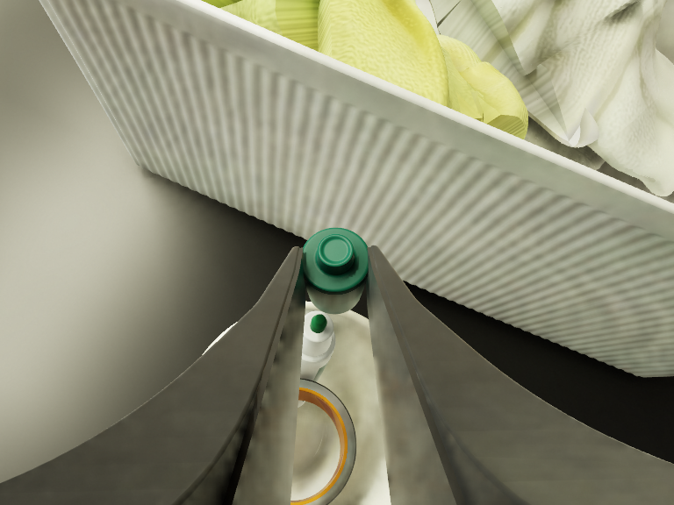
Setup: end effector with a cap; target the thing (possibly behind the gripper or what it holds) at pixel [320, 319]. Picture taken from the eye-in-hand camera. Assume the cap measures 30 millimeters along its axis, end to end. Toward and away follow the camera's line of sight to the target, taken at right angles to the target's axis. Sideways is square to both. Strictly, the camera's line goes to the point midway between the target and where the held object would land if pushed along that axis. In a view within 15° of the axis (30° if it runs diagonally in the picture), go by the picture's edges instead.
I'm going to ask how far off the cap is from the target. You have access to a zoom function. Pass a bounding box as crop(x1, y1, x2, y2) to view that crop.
crop(280, 240, 390, 350)
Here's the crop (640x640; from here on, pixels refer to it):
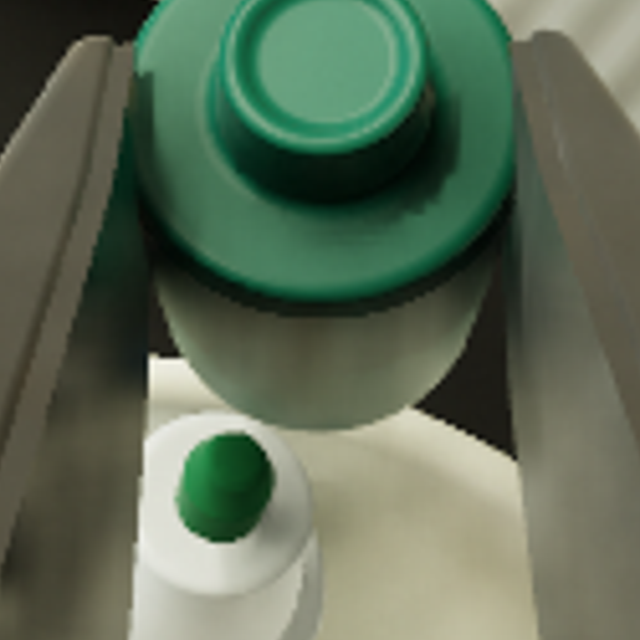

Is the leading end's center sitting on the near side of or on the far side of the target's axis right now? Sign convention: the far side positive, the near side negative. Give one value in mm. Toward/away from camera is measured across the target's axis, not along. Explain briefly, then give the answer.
Leading end at (321, 284), target at (236, 461)
Gap along the axis ≈ 7.1 mm
Pushed straight on, it lands at (299, 321)
Its miss has a component of 151.9 px to the far side
Scale that way ≈ 17.32 px/mm
Offset = 151.9 / 17.32 = 8.8 mm
Final answer: 8.8

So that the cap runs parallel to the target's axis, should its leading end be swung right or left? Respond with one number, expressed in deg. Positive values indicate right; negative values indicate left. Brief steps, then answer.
Leading end at (321, 284)
20 mm back along its center line: (317, 135)
If it were straight, that would be at (393, 162)
The difference has a component of 78.8 px left
At about 21.13 px/mm, that's 78.8 / 21.13 = 3.7 mm
Its rear end leans asin(3.7 / 20) = 11° that way, so its leading end points right
Final answer: -11

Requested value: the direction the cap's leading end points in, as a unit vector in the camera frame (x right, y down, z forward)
[0.00, 0.42, 0.91]

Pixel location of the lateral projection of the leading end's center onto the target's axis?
(256, 429)
